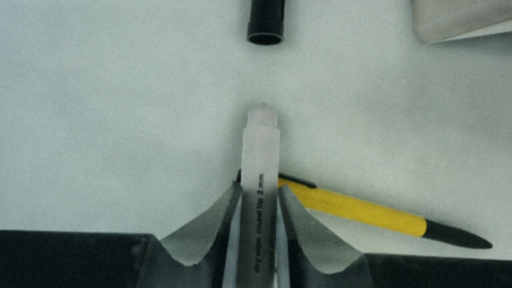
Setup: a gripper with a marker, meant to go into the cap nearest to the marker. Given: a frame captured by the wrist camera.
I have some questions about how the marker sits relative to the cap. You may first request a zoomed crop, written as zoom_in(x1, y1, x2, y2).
zoom_in(130, 0, 350, 220)
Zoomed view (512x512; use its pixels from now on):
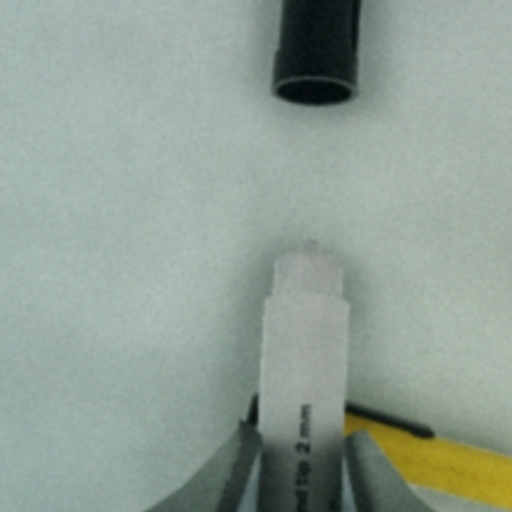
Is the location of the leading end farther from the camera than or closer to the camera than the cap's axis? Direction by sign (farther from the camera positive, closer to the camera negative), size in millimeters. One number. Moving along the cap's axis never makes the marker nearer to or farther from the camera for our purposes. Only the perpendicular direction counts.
4.6
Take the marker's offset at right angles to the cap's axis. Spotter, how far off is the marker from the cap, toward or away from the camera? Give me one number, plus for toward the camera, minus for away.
-4.6 mm
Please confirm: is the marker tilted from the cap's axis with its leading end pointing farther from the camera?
Yes
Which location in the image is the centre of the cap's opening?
[314, 92]
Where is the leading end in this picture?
[311, 238]
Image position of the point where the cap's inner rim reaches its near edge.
[314, 79]
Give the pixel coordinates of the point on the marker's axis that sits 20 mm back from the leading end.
[306, 340]
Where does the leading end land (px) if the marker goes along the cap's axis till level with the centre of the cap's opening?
[316, 100]
